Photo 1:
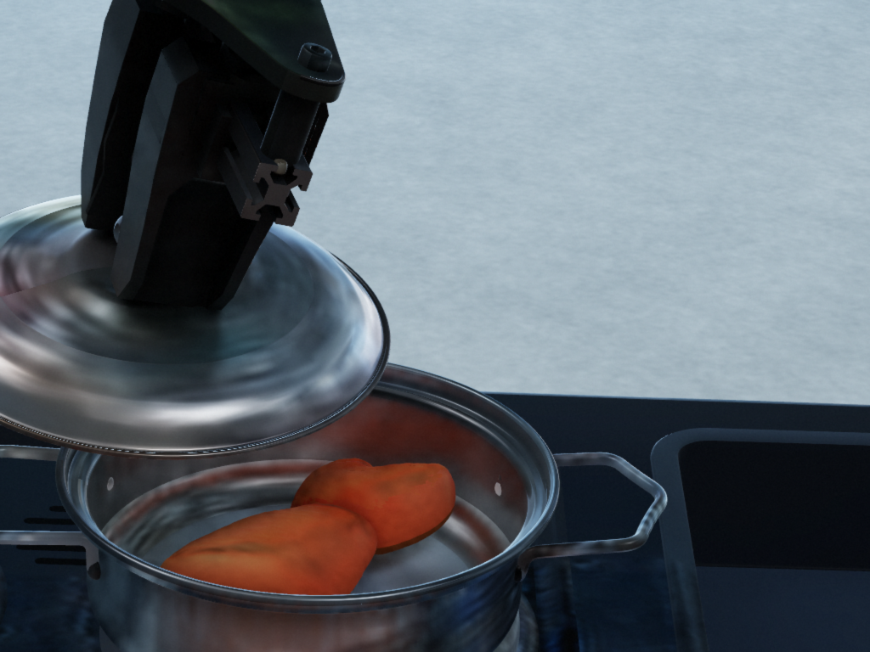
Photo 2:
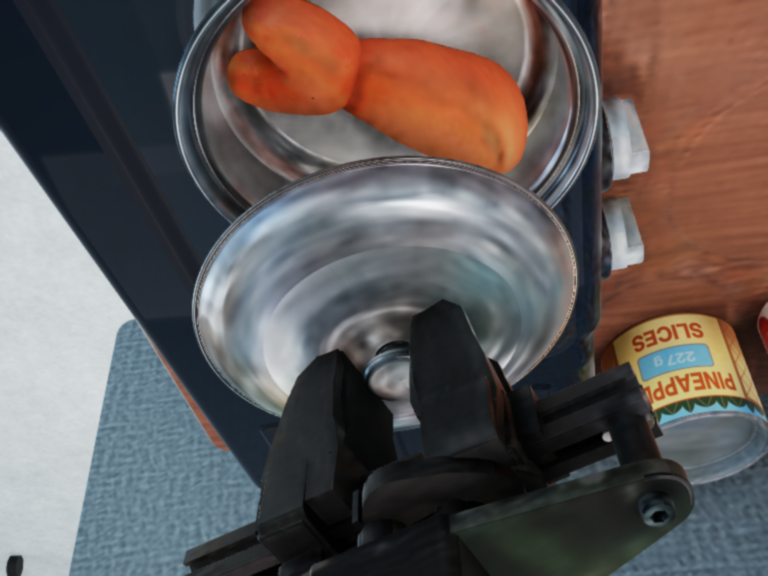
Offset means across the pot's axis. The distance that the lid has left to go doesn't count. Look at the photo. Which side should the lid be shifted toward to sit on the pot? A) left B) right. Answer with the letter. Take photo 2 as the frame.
B

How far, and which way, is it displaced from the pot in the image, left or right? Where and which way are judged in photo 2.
2.4 mm left

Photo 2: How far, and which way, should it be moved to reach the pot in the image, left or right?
2.4 mm right

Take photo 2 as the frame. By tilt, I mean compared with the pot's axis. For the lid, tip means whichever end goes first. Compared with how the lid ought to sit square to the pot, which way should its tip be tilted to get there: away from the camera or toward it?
Toward it

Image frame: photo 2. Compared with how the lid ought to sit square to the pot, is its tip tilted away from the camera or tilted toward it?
Away from the camera

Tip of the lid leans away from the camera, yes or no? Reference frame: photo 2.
Yes

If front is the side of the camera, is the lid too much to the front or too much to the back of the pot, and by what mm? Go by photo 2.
Too much to the back, 32.8 mm.

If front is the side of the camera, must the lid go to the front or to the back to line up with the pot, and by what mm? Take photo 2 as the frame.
To the front, 32.8 mm.

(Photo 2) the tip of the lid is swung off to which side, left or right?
left
